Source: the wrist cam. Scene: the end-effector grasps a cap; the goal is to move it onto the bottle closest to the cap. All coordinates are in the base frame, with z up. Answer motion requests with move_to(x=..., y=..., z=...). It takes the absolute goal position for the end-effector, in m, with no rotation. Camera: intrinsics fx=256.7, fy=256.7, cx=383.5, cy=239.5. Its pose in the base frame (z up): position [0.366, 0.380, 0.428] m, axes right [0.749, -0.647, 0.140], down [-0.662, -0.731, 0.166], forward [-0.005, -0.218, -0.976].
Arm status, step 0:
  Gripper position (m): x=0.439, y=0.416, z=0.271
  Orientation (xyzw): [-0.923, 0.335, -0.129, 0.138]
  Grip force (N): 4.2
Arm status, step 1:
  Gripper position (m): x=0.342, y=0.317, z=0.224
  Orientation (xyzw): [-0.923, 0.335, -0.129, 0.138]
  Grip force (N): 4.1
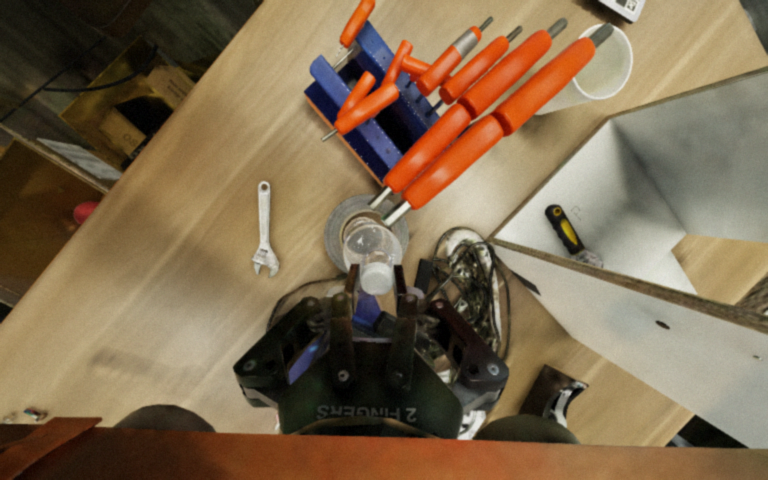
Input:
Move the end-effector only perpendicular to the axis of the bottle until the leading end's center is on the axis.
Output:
move_to(x=0.347, y=0.316, z=0.224)
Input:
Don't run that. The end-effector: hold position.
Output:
move_to(x=0.342, y=0.317, z=0.224)
